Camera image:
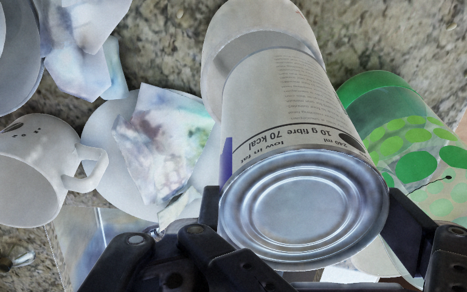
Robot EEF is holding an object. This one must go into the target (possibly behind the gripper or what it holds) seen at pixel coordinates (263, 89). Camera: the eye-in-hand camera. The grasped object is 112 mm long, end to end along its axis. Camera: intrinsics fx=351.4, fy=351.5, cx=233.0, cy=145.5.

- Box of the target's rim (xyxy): [204, 31, 322, 138]
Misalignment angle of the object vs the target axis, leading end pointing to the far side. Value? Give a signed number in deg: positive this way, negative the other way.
-1
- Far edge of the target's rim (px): (271, 137)
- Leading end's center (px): (275, 98)
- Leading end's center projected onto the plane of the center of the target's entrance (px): (275, 94)
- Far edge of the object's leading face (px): (282, 142)
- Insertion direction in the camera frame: [0.01, -0.56, 0.83]
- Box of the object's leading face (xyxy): [221, 45, 330, 143]
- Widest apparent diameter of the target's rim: 118 px
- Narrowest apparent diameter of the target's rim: 106 px
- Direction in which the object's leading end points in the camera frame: [0.00, -0.57, 0.82]
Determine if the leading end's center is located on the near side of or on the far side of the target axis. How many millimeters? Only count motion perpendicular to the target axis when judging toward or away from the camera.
6 mm to the far side
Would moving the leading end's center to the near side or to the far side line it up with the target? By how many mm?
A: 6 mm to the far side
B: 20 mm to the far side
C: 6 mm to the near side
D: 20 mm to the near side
C
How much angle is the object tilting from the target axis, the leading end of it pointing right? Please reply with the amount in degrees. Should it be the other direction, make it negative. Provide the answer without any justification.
-1
